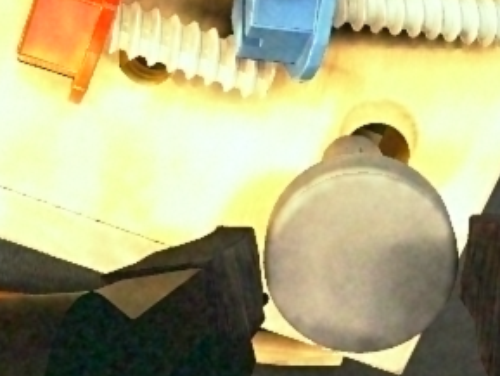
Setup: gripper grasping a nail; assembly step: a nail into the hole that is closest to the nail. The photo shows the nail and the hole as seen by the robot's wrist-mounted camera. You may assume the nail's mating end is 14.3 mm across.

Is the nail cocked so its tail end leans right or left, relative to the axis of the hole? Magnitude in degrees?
right, 1°

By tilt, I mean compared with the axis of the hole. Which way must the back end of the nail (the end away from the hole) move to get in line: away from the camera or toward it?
Away from the camera

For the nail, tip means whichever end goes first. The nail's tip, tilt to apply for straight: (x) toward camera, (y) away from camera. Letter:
x

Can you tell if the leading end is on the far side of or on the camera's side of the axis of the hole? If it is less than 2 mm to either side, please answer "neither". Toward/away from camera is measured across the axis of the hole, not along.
neither

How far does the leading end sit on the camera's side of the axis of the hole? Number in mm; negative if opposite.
-0.4

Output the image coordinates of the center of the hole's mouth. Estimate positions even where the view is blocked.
[375, 154]

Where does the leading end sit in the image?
[352, 164]

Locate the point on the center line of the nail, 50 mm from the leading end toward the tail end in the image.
[360, 253]

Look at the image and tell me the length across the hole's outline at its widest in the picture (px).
68 px

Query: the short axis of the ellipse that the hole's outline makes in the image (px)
62 px

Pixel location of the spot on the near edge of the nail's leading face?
[349, 134]

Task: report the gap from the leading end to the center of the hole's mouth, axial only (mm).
3.3 mm

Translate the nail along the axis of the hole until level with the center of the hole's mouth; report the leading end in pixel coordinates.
[352, 158]

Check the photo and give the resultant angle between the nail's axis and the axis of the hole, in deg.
6°
